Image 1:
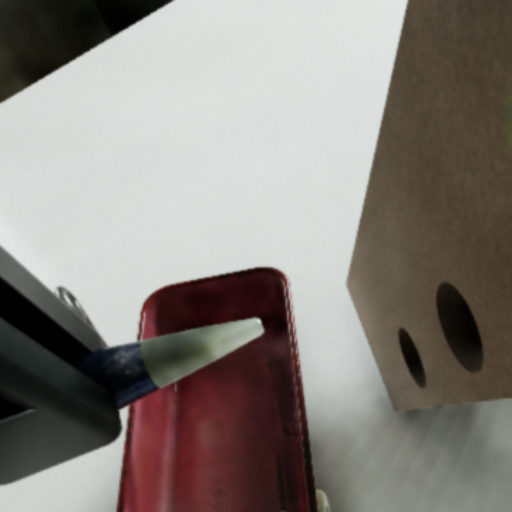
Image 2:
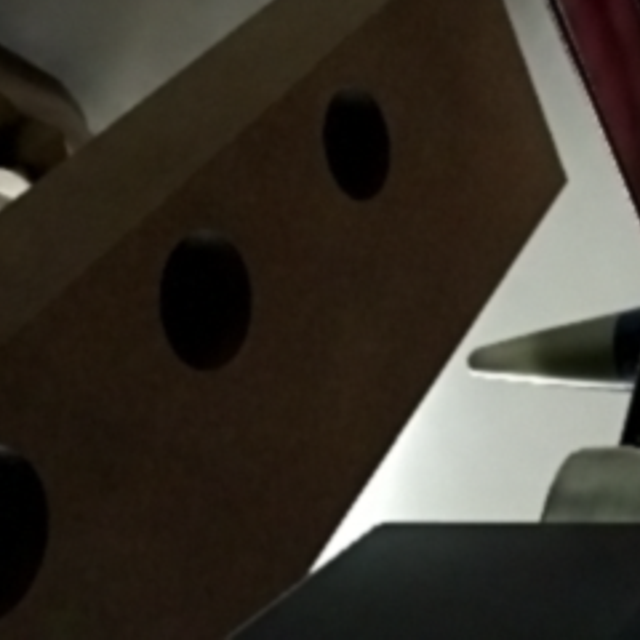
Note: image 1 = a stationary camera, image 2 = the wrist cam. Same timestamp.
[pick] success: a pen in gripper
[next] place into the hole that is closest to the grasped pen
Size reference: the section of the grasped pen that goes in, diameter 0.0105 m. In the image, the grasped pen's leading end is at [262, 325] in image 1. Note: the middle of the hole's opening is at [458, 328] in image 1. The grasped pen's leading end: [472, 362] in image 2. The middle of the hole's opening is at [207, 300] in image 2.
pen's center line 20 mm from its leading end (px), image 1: [146, 366]
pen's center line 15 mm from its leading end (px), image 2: [595, 353]
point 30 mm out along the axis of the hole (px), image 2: [427, 277]
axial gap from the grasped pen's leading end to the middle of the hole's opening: 30 mm
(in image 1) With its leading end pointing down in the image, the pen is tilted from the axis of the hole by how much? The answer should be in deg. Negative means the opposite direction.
0
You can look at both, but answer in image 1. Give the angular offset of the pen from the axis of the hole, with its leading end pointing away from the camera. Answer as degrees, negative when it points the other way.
0
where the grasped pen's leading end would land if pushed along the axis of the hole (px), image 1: [429, 265]
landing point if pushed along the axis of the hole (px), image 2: [253, 377]
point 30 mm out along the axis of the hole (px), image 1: [287, 391]
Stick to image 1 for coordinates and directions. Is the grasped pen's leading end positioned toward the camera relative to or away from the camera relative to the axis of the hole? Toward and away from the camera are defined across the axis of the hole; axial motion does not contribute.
away
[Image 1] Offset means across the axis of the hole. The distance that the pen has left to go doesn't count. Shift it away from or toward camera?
Toward
